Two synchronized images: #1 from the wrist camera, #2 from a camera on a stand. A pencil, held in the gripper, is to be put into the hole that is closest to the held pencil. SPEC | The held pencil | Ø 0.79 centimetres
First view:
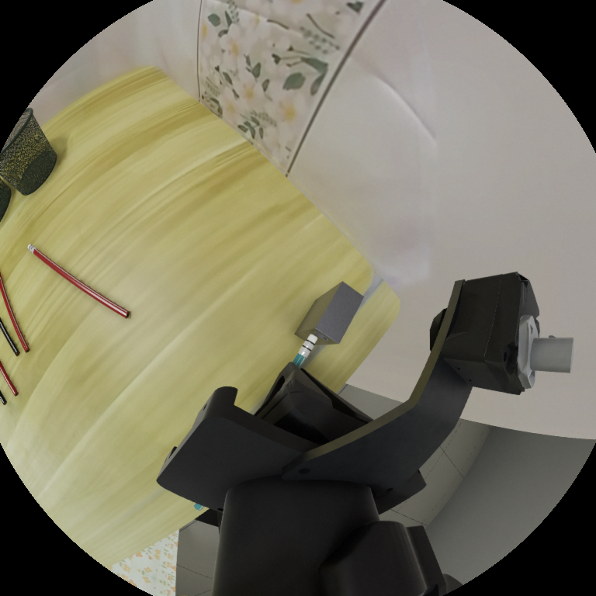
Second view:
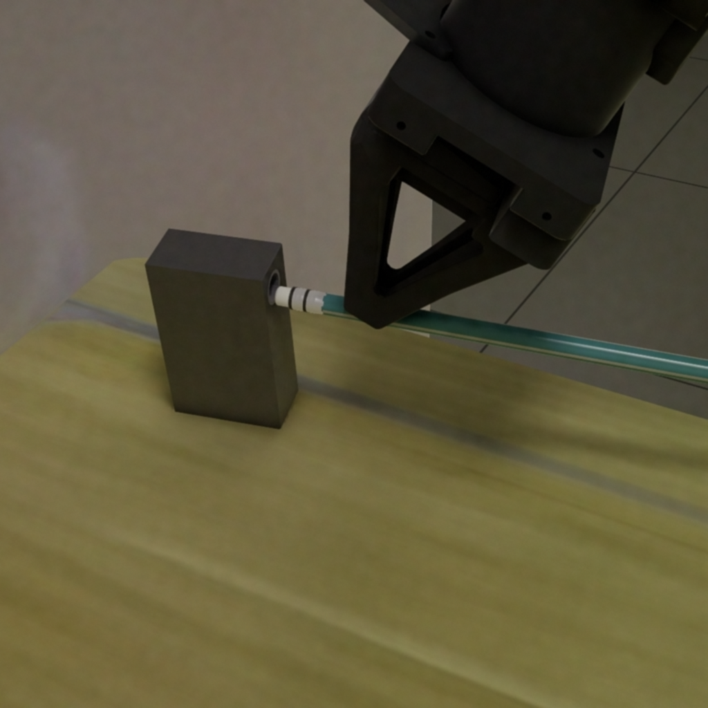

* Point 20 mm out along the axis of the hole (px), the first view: (307, 358)
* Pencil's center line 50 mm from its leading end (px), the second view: (418, 320)
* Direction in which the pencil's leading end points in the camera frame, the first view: [0.53, -0.81, 0.26]
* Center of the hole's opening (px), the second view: (273, 287)
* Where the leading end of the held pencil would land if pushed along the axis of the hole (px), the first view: (316, 332)

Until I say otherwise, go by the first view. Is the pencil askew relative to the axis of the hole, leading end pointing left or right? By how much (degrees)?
Right, 1°

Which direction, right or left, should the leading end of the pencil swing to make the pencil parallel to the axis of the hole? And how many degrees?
Left, 1°

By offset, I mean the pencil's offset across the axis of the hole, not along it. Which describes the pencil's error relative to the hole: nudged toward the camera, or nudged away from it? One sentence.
It's nudged toward the camera.

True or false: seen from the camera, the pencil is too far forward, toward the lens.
True
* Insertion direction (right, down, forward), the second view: [-0.96, -0.15, 0.24]
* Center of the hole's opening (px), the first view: (321, 336)
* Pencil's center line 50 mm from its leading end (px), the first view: (278, 392)
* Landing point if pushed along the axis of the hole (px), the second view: (269, 294)

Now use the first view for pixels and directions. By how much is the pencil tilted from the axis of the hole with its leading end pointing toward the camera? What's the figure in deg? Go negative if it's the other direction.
3

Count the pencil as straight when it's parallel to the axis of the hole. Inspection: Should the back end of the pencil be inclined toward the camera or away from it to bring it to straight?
The back end should be inclined 3° toward the camera.
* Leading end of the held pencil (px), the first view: (314, 335)
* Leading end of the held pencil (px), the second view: (277, 295)

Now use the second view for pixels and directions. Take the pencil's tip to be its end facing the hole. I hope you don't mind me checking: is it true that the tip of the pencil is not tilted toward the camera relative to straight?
No

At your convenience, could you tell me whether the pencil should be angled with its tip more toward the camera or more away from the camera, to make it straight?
Away

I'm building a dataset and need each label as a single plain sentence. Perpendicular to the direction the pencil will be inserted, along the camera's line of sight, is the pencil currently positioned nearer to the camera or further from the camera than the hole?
It is positioned nearer to the camera.

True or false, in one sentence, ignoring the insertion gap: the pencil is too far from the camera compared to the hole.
False, it is not too far from the camera.
